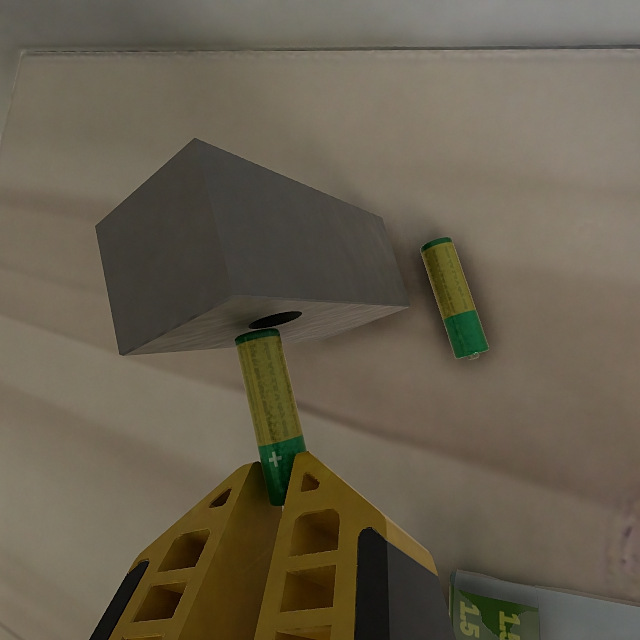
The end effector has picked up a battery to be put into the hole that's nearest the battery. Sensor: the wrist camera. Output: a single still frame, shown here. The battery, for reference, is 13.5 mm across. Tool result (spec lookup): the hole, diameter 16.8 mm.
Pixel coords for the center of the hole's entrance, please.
[275, 320]
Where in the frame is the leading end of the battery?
[256, 332]
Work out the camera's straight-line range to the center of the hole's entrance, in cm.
13.1 cm
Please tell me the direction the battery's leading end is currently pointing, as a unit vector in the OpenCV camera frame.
[-0.24, -0.96, 0.16]
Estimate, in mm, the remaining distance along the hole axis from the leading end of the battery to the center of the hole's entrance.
2 mm
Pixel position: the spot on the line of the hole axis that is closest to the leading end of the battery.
[277, 326]
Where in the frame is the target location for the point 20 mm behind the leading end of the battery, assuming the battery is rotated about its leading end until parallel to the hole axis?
[272, 397]
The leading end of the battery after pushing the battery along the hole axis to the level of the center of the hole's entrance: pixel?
[254, 325]
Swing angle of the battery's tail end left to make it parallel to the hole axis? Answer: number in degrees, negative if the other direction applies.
-1
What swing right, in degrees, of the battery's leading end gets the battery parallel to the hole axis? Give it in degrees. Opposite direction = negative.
-1
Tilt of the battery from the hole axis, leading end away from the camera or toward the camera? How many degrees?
1° toward
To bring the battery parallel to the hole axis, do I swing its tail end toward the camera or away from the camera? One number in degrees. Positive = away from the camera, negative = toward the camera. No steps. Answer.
-1
